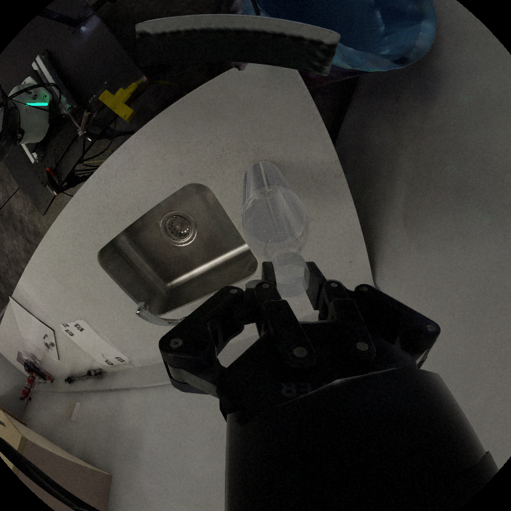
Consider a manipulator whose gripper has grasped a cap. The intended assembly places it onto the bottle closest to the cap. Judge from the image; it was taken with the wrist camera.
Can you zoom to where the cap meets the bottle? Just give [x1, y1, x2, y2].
[230, 190, 330, 290]
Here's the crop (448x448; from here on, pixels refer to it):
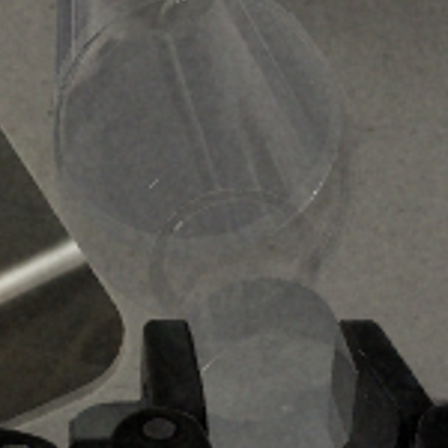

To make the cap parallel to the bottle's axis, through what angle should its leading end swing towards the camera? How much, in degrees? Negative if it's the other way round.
3

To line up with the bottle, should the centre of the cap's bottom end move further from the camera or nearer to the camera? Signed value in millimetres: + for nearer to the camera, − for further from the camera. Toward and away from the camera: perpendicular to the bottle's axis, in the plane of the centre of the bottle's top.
3

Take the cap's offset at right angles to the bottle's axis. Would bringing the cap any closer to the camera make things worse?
No

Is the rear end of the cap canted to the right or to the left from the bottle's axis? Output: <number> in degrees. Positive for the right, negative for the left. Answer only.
0

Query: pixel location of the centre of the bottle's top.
(236, 270)

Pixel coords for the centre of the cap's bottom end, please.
(258, 352)

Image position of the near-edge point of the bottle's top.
(216, 195)

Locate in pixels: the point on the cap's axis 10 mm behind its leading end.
(266, 385)

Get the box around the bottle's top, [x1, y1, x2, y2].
[149, 192, 321, 341]

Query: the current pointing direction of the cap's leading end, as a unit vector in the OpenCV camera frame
[-0.01, -0.49, 0.87]

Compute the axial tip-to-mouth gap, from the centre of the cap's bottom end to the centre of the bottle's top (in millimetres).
22

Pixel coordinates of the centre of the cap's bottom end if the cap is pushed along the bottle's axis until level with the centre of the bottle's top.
(240, 285)

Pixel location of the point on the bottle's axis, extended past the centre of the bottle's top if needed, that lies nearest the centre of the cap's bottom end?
(254, 337)

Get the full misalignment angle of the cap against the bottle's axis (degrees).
3
